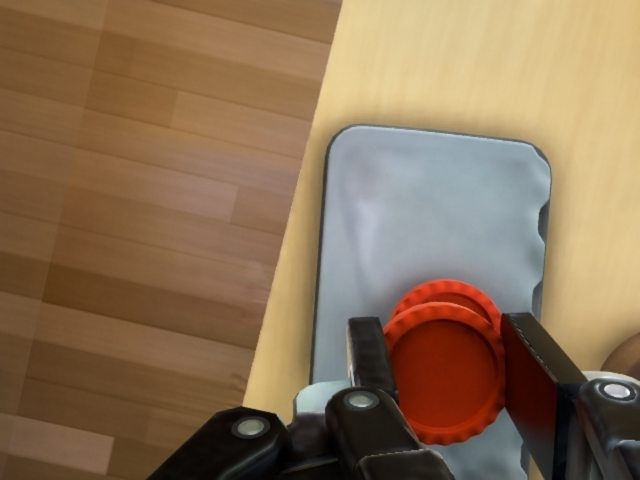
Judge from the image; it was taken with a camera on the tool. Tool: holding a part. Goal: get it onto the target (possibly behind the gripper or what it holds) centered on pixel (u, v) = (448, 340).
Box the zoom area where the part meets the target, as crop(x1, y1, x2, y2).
crop(240, 140, 580, 480)
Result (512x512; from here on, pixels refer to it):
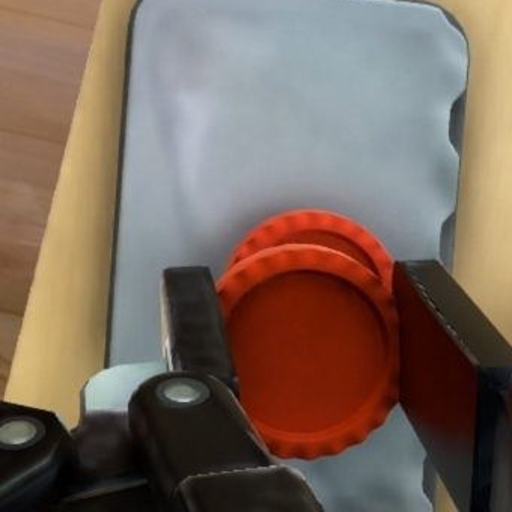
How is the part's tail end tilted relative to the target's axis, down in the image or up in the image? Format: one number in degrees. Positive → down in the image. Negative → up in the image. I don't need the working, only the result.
1
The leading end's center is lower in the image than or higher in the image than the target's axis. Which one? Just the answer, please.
Lower
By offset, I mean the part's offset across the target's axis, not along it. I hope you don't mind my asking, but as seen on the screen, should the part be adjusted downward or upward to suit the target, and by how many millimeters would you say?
Upward, 1.8 mm
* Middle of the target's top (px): (313, 301)
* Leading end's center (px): (296, 346)
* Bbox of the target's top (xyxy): [224, 212, 401, 389]
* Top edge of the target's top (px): (313, 212)
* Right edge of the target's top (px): (402, 301)
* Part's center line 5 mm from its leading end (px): (302, 353)
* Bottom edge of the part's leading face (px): (295, 447)
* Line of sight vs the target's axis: 15 deg
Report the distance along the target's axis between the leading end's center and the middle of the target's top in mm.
Hard to tell from nearly end-on: about 19 to 40 mm. A look from the side would settle it.
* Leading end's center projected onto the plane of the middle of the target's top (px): (267, 311)
